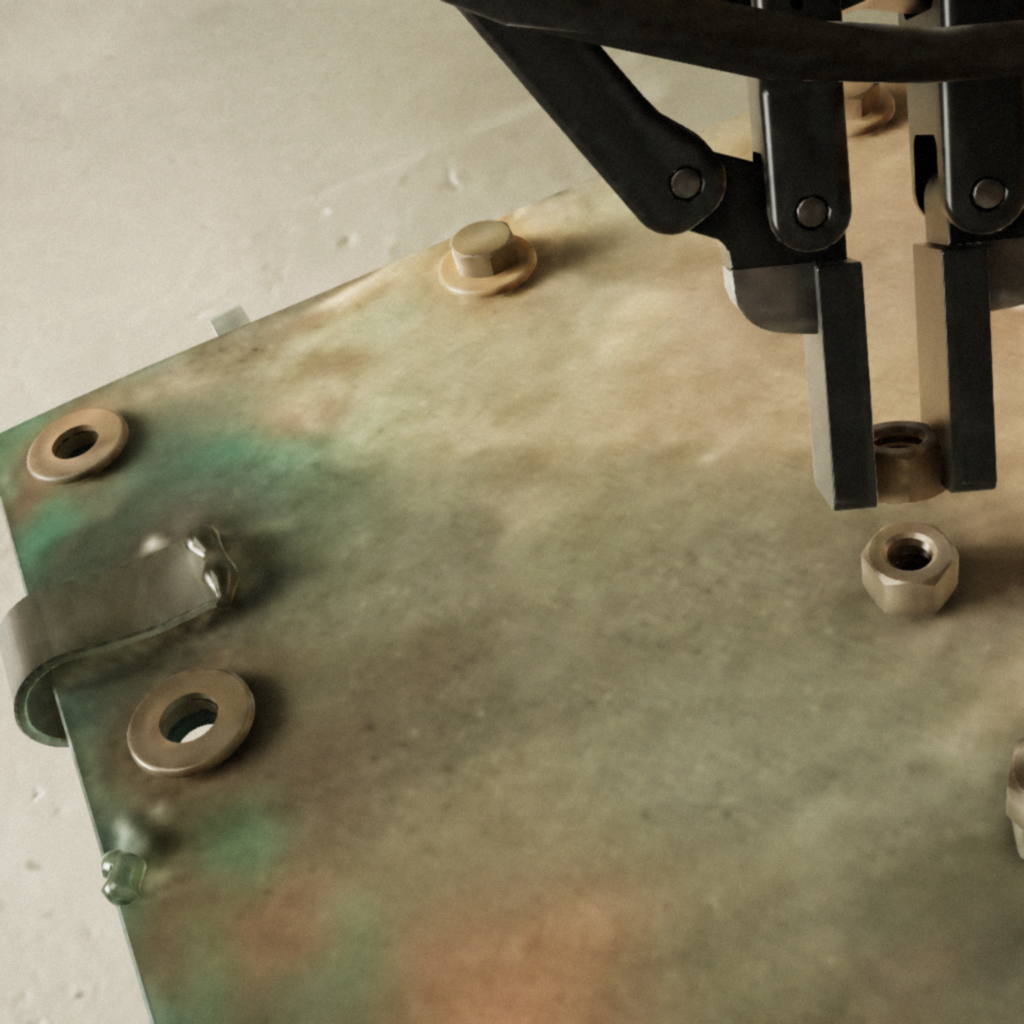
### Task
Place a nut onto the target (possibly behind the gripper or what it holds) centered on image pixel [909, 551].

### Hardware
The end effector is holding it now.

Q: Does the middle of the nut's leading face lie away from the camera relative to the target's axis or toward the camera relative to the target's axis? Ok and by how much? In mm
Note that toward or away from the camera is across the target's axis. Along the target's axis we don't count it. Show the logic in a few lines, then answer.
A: Lower end at (899, 486), target at (909, 551)
Gap along the axis ≈ 17.9 mm
Pushed straight on, it lands at (900, 560)
Its miss has a component of 8.8 px toward the camera
Scale that way ≈ 4.32 px/mm
Offset = 8.8 / 4.32 = 2.0 mm
So: Toward, 2.0 mm
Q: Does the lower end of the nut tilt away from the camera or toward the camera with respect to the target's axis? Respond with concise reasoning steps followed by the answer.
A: If it were straight, the nut would be seen about 45° from end-on
It's seen about 66° from end-on
Its top leans 66 - 45 = 21° away from the camera, so its lower end points toward the camera
So: Toward
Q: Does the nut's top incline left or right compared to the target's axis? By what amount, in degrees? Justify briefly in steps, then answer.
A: Lower end at (899, 486)
10 mm back along its center line: (897, 429)
If it were straight, that would be at (898, 441)
The difference has a component of 0.8 px left
At about 6.51 px/mm, that's 0.8 / 6.51 = 0.1 mm
Its top leans asin(0.1 / 10) = 1° that way, so its lower end points right
So: Left, 1°
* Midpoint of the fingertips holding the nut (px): (901, 481)
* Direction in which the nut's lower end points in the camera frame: [0.13, 0.90, 0.41]
